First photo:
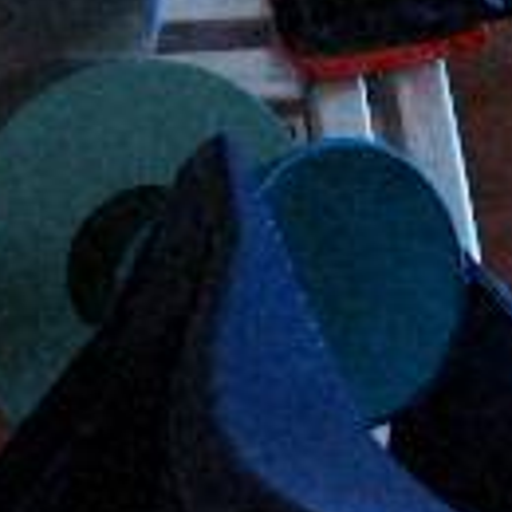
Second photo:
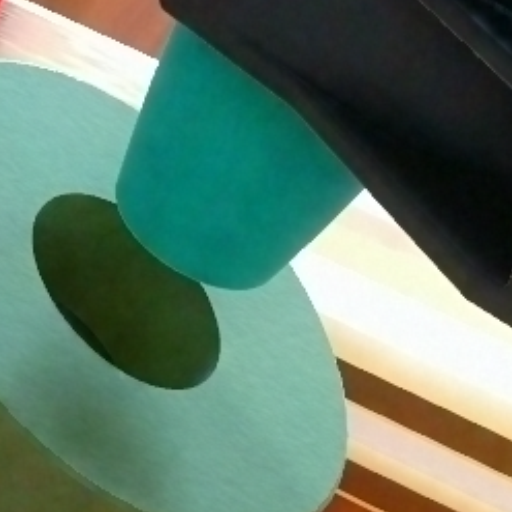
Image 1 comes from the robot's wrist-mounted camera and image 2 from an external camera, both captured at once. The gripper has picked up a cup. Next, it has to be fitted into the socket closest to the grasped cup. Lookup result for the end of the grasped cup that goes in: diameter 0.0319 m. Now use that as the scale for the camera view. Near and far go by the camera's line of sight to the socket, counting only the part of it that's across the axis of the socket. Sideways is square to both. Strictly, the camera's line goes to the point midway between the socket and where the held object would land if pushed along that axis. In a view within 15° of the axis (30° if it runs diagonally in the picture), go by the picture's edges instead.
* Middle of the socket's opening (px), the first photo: (147, 269)
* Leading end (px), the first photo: (178, 285)
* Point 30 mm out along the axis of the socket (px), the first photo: (216, 305)
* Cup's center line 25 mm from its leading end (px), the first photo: (248, 285)
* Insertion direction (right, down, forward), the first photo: [-0.42, -0.10, 0.90]
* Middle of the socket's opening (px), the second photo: (127, 290)
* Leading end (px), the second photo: (192, 231)
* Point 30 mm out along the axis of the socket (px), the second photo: (267, 159)
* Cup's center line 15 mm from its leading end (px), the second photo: (246, 148)
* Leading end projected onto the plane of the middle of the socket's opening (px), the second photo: (130, 289)
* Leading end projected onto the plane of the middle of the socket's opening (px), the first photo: (149, 270)
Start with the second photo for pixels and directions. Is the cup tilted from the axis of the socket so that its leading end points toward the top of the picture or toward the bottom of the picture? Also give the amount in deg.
12° down
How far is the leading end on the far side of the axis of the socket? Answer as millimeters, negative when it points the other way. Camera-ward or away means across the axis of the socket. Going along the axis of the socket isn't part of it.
0.5
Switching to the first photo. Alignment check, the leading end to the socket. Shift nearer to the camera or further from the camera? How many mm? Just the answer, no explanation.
0.6 mm nearer
